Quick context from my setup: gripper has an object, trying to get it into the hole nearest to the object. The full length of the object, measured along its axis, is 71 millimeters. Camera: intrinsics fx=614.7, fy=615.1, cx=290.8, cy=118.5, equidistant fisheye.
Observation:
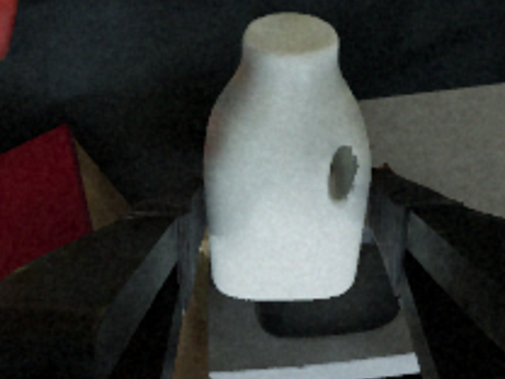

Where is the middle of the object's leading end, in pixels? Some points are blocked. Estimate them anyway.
[282, 259]

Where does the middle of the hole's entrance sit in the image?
[326, 281]

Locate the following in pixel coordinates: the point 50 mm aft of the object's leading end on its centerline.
[287, 114]

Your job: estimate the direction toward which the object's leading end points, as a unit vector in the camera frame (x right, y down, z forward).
[-0.03, 0.81, 0.59]

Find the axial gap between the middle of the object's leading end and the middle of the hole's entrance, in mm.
12.6 mm

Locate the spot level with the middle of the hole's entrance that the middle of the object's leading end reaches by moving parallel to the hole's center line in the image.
[288, 277]

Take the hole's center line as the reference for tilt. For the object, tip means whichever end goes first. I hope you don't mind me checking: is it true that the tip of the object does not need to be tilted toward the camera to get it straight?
Yes

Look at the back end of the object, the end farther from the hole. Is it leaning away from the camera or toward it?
Away

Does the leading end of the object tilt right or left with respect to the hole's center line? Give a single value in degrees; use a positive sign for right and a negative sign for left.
-12

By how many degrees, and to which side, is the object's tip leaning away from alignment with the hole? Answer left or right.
12 degrees, left

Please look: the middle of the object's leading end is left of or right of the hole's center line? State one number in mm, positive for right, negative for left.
-10.4

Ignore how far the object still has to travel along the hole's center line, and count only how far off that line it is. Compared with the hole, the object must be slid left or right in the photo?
Right

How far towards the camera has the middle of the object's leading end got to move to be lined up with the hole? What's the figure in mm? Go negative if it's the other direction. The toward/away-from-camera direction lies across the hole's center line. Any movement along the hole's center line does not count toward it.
4.2

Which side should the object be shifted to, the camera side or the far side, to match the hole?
The camera side, 4.2 mm.
